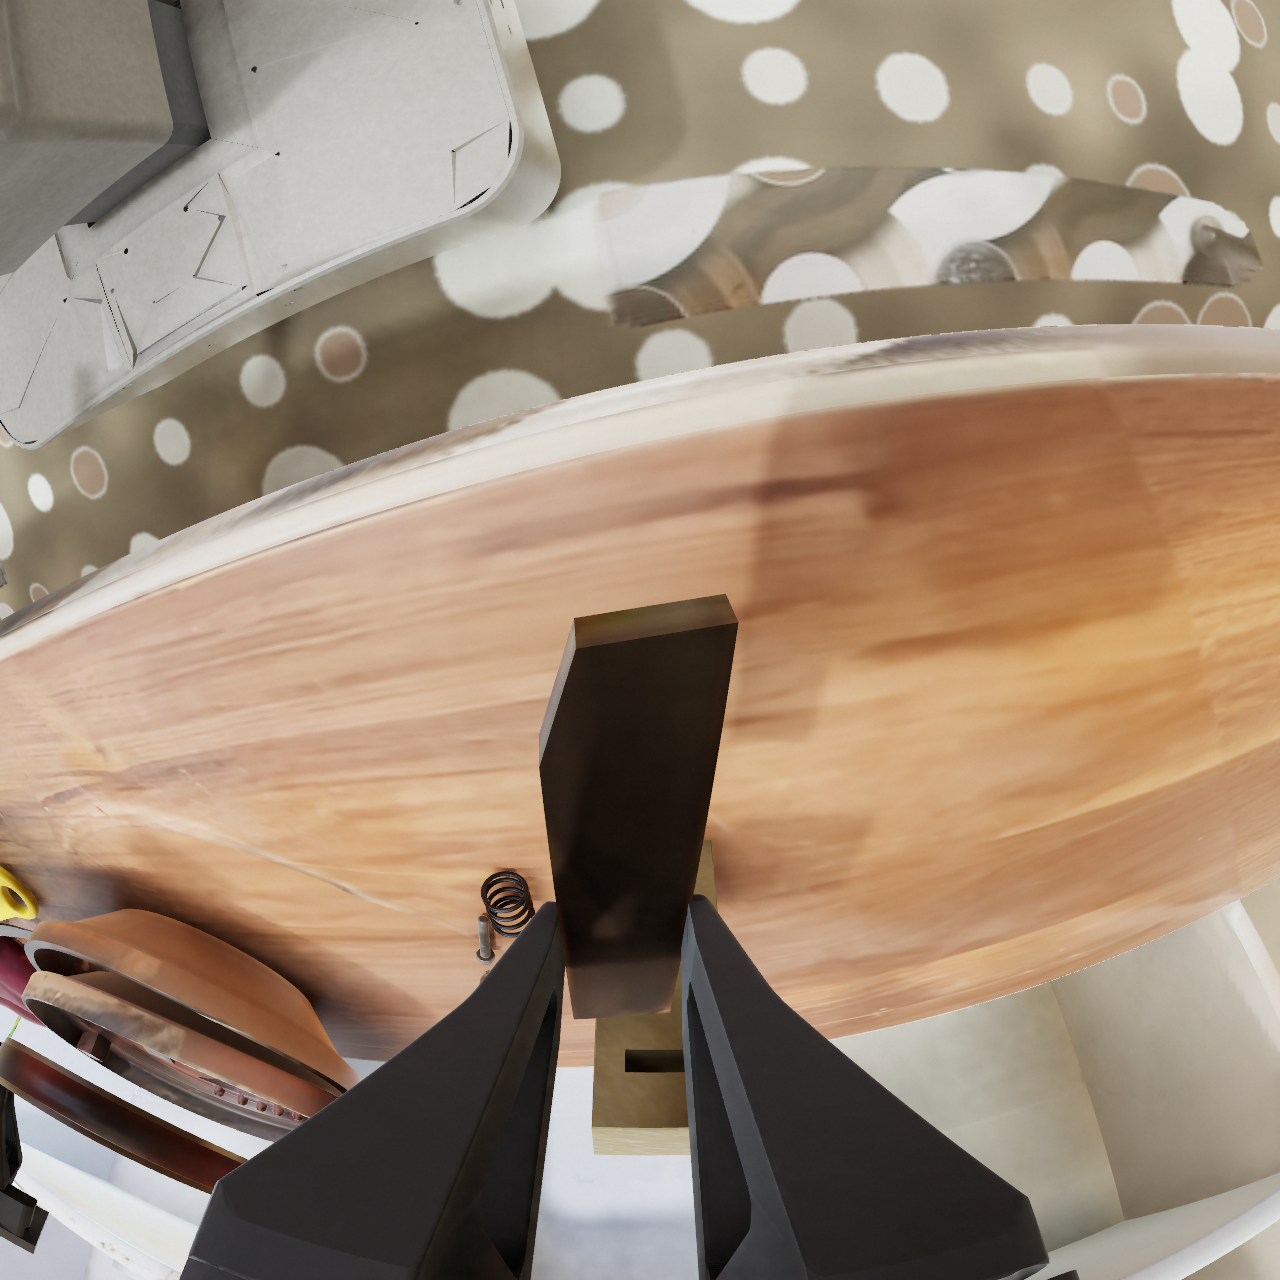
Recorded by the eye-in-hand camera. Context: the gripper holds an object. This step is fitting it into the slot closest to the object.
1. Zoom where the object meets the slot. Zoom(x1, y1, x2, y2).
zoom(370, 800, 750, 1180)
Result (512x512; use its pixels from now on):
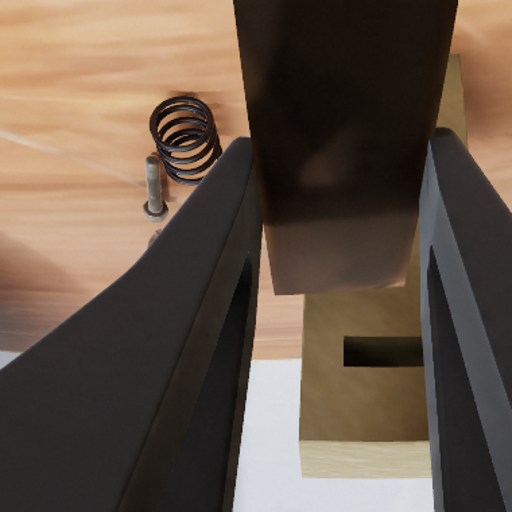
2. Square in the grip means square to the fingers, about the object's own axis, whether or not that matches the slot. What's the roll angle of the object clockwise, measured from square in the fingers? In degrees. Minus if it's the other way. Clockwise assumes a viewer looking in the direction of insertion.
-7
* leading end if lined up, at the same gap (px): [417, 288]
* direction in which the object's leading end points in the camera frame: [-0.04, 0.83, 0.56]
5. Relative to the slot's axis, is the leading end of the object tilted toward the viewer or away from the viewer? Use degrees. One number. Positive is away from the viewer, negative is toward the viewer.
-1
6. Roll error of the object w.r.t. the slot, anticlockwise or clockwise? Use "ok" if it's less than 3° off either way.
anticlockwise
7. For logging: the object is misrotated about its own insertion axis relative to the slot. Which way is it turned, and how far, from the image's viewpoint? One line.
counterclockwise 7 degrees
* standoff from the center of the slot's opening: 34.4 mm
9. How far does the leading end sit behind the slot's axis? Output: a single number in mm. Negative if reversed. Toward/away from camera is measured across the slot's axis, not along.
0.3
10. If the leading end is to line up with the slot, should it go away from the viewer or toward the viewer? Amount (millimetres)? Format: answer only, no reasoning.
toward, 0.3 mm
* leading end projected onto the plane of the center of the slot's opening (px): [334, 341]
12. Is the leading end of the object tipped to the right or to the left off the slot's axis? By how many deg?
right, 1°
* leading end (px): [337, 276]
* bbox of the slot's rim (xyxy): [343, 335, 457, 366]
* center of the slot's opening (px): [400, 351]
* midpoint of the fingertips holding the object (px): [341, 165]
